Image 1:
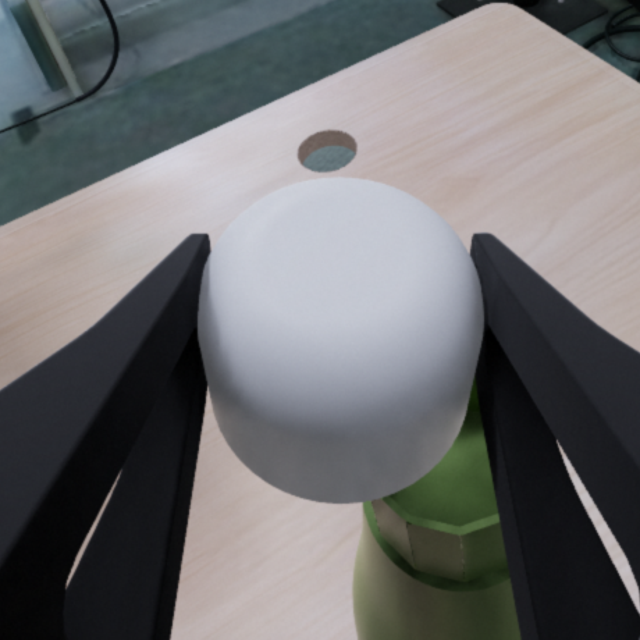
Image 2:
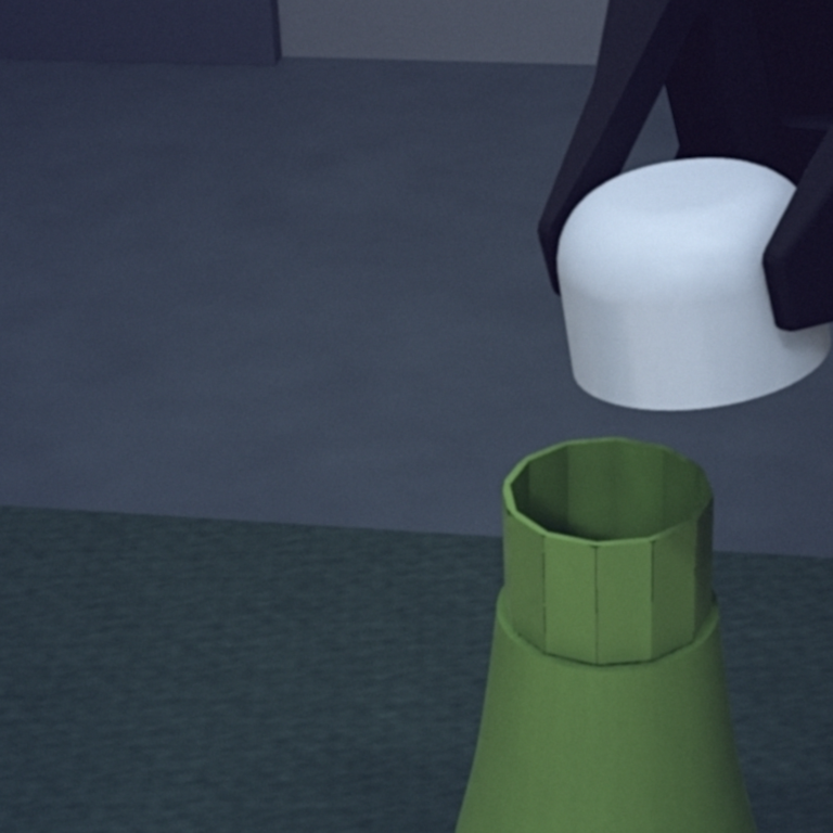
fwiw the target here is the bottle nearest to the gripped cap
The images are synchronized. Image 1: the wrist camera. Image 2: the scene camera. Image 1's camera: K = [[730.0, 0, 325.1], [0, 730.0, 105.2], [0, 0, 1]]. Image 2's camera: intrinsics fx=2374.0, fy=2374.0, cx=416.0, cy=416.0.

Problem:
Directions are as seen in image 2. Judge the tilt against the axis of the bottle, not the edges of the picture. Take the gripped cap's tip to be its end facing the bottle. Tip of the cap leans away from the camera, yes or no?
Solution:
No

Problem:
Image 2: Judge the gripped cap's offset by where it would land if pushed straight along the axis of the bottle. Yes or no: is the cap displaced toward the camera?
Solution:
Yes

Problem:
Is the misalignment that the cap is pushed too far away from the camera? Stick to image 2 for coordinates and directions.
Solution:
No

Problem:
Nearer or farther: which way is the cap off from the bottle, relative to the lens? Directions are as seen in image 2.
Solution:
Nearer

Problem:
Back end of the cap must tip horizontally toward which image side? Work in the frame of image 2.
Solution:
Right

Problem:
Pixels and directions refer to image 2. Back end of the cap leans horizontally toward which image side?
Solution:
Left

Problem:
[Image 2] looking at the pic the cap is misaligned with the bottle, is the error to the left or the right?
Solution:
to the right

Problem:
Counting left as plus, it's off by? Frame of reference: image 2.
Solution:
-16 mm
